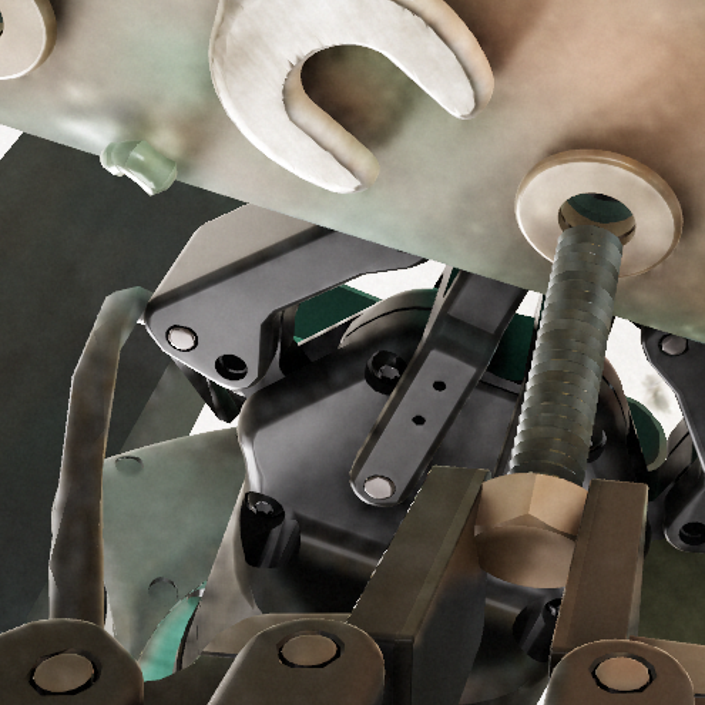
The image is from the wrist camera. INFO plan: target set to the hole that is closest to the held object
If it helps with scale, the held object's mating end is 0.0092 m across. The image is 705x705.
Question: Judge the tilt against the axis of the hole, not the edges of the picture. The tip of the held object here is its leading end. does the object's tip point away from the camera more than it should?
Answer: no
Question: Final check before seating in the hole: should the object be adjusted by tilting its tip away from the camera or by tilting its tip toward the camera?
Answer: It should be adjusted by tilting its tip 5° away from the camera.
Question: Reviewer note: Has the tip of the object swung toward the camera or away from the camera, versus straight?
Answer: The tip has swung 5° toward the camera.
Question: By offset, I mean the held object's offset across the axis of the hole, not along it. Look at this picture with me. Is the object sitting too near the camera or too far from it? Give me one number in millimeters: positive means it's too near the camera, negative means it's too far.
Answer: +0.7 mm
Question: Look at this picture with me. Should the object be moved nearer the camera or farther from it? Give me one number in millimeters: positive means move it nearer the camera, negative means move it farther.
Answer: -0.7 mm
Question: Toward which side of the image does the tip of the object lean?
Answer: Left
